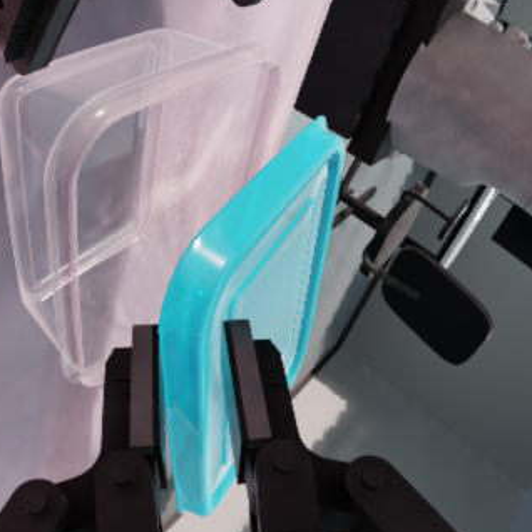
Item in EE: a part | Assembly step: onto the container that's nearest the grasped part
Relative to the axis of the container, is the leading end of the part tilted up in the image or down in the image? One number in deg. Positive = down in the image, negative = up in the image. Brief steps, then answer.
Leading end at [247, 335]
10 mm back along its center line: [271, 345]
If it were straight, that would be at [268, 351]
The difference has a component of 6.6 px up in the image
At about 2.69 px/mm, that's 6.6 / 2.69 = 2.5 mm
Its back end leans asin(2.5 / 10) = 14° that way, so its leading end points down in the image
Final answer: 14

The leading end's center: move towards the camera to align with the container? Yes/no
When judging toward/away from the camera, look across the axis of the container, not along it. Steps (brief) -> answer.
Leading end at [247, 335], container at [175, 236]
Gap along the axis ≈ 43.1 mm
Pushed straight on, it lands at [165, 271]
Its miss has a component of 13.1 px away from the camera
Scale that way ≈ 1.11 px/mm
Offset = 13.1 / 1.11 = 11.8 mm
Final answer: Yes
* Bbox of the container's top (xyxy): [69, 48, 293, 402]
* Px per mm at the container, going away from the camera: 1.2
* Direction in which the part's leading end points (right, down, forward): [-0.88, -0.38, 0.27]
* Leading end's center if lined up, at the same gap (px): [263, 301]
